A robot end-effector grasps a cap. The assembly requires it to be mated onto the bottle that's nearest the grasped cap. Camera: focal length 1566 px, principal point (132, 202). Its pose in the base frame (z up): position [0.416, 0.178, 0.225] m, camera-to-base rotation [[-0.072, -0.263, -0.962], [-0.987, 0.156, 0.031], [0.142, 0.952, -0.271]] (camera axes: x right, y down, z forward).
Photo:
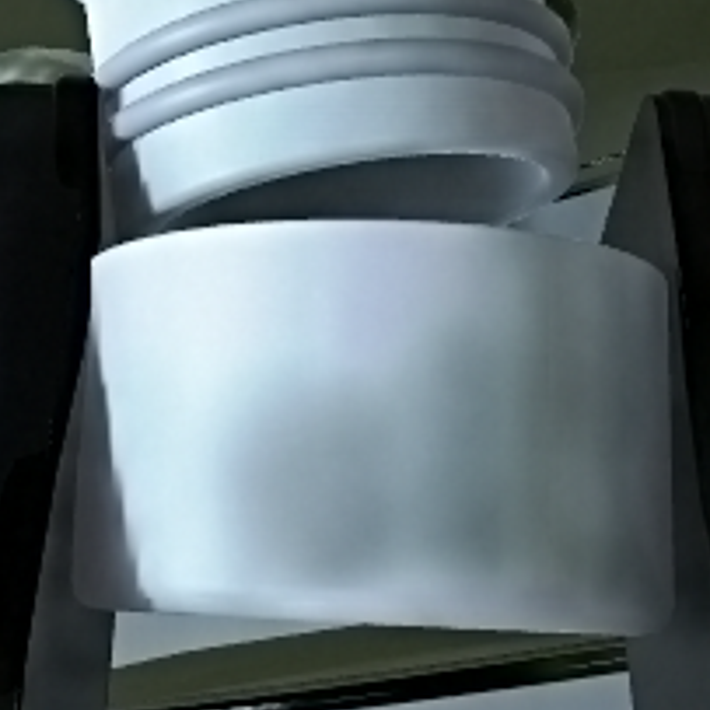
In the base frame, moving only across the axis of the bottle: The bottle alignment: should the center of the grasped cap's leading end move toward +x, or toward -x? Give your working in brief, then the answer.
Move to the right ≈ -0.3 mm, along [0.11, -0.99, 0.00]
Move away from the viewer ≈ 4.3 mm, along [-0.99, -0.11, 0.00]
x: -0.3 × 0.11 + 4.3 × -0.99 = -4.3 mm
Answer: -x
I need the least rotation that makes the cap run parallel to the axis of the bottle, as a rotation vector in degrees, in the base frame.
[11, 1, 0]
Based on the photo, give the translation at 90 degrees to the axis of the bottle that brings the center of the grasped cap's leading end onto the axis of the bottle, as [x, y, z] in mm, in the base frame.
[-4.3, -0.2, 0.0]
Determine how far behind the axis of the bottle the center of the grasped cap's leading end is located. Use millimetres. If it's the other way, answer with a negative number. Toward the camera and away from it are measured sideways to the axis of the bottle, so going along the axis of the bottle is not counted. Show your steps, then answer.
Leading end at (365, 286), bottle at (347, 222)
Gap along the axis ≈ 4.6 mm
Pushed straight on, it lands at (349, 202)
Its miss has a component of 18.9 px toward the viewer
Scale that way ≈ 4.46 px/mm
Offset = 18.9 / 4.46 = 4.2 mm
Answer: -4.2
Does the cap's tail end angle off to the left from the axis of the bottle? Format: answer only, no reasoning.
yes
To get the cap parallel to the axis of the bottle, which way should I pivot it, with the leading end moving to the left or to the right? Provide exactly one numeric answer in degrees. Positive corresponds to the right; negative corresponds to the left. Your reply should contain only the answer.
-11
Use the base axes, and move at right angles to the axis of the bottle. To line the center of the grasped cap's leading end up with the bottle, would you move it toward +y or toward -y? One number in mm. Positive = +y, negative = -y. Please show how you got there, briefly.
Move to the right ≈ -0.3 mm, along [0.11, -0.99, 0.00]
Move away from the viewer ≈ 4.3 mm, along [-0.99, -0.11, 0.00]
y: -0.3 × -0.99 + 4.3 × -0.11 = -0.2 mm
Answer: -0.2
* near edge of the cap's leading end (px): (353, 217)
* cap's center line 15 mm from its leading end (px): (363, 580)
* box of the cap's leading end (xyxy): [81, 217, 666, 334]
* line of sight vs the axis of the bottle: 76 deg
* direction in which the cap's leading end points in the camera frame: [0.05, -0.97, 0.25]
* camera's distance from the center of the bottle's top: 8.8 cm
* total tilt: 11 deg
